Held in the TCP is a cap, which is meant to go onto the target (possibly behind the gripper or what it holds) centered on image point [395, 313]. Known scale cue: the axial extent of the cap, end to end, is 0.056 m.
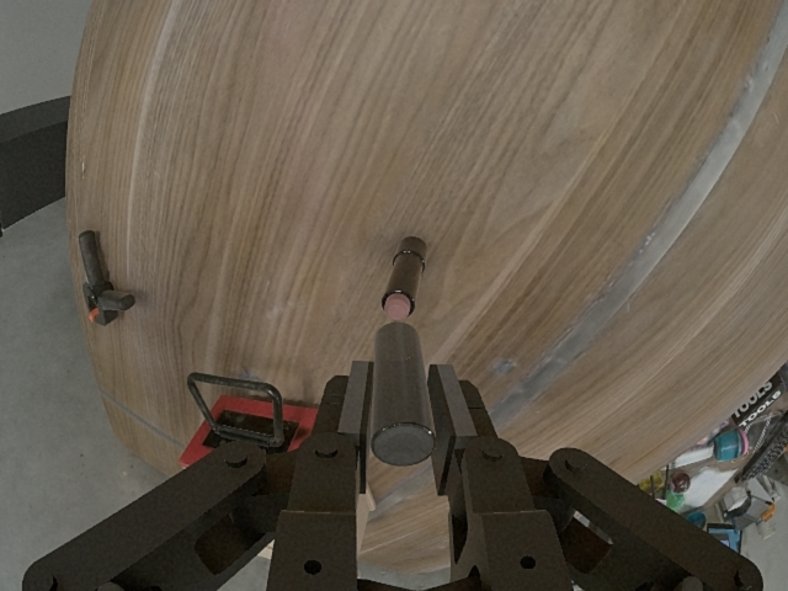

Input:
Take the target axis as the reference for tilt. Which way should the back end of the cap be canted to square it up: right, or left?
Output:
It should be canted left.
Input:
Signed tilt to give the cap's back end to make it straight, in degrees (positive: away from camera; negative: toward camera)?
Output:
+11°
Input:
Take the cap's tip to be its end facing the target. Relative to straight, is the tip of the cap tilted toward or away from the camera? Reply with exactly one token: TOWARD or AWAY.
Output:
AWAY
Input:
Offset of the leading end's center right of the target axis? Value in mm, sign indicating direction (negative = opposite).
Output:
3.5
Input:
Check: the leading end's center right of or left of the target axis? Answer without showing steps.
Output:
Right
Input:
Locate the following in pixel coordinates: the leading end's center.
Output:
(396, 342)
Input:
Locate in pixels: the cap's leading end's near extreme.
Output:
(401, 322)
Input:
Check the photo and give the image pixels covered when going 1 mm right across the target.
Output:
2.2
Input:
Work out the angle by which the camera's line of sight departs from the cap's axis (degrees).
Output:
31°
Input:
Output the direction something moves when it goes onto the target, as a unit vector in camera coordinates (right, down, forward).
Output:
[0.16, -0.52, 0.84]
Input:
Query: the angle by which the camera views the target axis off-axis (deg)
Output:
36°
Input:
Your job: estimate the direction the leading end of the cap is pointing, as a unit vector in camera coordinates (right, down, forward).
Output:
[-0.03, -0.39, 0.92]
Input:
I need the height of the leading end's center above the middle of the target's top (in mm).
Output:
19.8 mm
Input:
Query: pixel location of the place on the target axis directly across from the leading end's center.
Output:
(388, 340)
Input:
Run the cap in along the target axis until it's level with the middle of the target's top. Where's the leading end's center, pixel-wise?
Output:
(403, 314)
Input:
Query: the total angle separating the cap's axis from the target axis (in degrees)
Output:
14°
